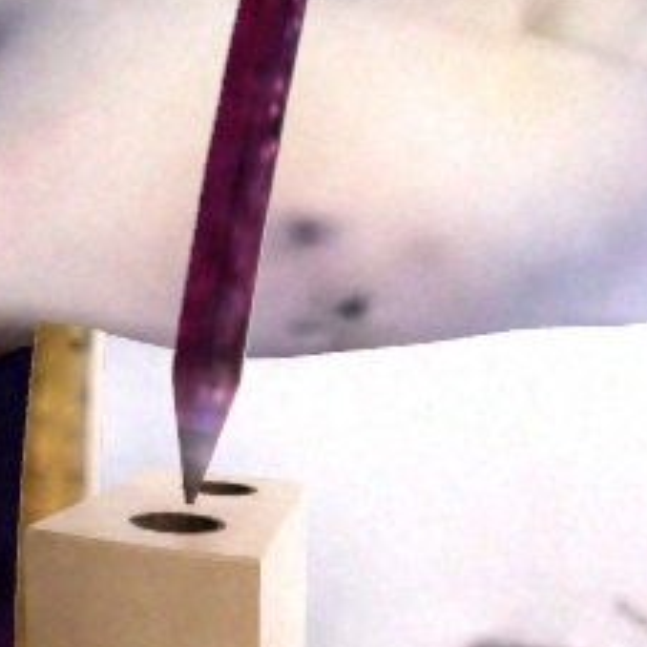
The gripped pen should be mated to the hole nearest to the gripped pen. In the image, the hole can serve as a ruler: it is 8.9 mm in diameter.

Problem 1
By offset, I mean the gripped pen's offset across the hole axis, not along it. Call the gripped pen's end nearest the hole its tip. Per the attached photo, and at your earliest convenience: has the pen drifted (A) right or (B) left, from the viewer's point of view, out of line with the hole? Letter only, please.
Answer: A

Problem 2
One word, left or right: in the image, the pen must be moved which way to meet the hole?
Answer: left

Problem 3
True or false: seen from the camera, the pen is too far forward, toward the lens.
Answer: False

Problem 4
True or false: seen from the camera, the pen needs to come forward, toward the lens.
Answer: True

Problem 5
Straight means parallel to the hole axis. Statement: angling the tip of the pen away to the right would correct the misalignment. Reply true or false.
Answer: true
